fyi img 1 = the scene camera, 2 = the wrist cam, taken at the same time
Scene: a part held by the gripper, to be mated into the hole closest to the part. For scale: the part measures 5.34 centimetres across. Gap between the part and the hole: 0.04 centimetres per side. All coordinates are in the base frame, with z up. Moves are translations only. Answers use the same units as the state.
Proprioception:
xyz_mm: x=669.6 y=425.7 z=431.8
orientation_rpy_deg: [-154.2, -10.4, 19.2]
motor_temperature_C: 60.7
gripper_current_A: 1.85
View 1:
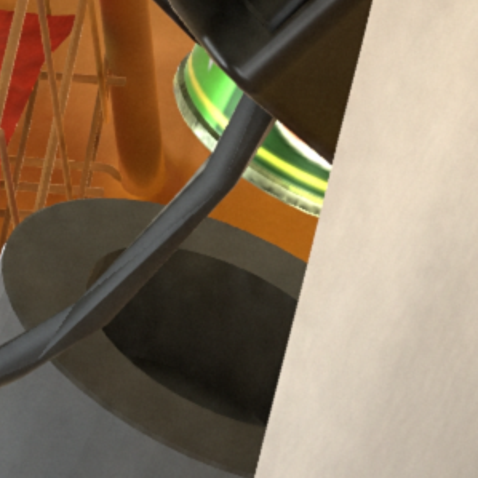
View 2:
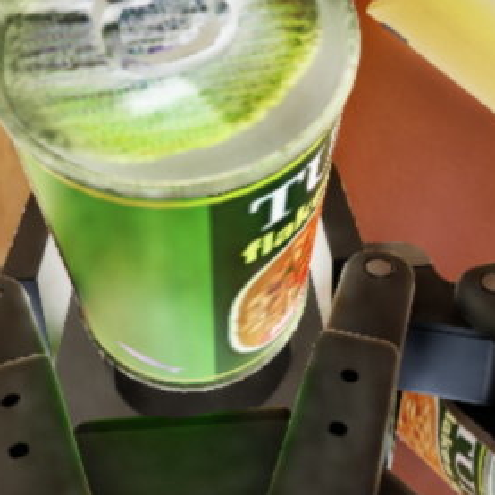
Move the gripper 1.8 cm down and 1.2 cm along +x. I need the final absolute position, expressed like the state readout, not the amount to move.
x=681.6 y=425.7 z=413.8

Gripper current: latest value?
1.85 A
